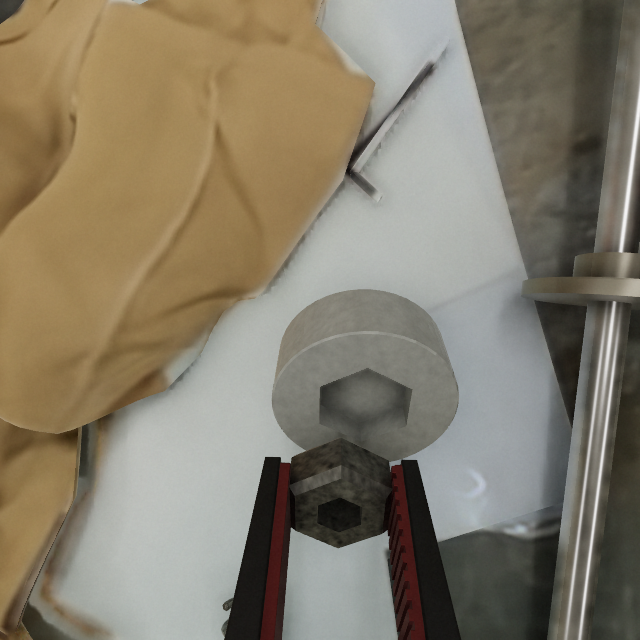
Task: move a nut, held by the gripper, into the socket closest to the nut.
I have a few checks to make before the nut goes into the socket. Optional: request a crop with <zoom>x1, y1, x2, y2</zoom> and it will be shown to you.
<zoom>200, 320, 490, 610</zoom>
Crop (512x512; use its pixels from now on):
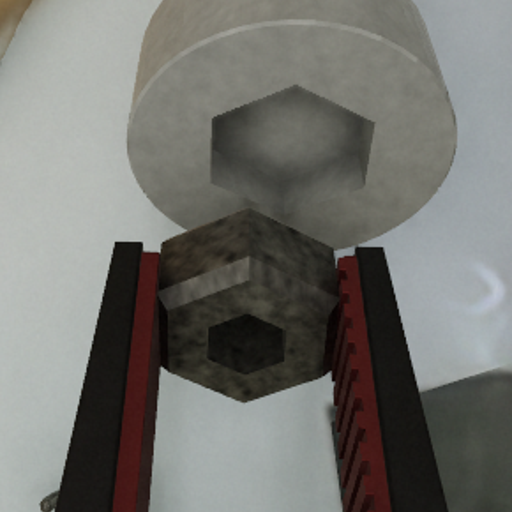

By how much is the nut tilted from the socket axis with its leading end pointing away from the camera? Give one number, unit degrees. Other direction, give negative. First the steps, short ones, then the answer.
Leading end at (245, 272)
10 mm back along its center line: (246, 317)
If it were straight, that would be at (246, 322)
The difference has a component of 4.4 px toward the camera
At about 3.4 px/mm, that's 4.4 / 3.4 = 1.3 mm
Its back end leans asin(1.3 / 10) = 7° that way, so its leading end points away from the camera
So: 7

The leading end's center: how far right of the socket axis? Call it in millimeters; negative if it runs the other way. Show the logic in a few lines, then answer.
Leading end at (245, 272), socket at (290, 154)
Gap along the axis ≈ 19.4 mm
Pushed straight in, it lands at (245, 191)
Its miss has a component of 46.1 px left
Scale that way ≈ 5.0 px/mm
Offset = 46.1 / 5.0 = 9.2 mm
So: -9.2

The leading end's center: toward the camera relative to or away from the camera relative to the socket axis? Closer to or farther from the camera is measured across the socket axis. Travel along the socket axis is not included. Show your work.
Leading end at (245, 272), socket at (290, 154)
Gap along the axis ≈ 19.4 mm
Pushed straight in, it lands at (245, 191)
Its miss has a component of 36.2 px away from the camera
Scale that way ≈ 3.46 px/mm
Offset = 36.2 / 3.46 = 10.5 mm
So: away

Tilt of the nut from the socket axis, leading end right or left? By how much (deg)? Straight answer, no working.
0°

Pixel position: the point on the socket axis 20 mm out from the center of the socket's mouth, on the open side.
(296, 238)

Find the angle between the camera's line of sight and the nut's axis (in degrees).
47

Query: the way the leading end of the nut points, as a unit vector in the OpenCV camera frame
[0.03, -0.46, 0.89]
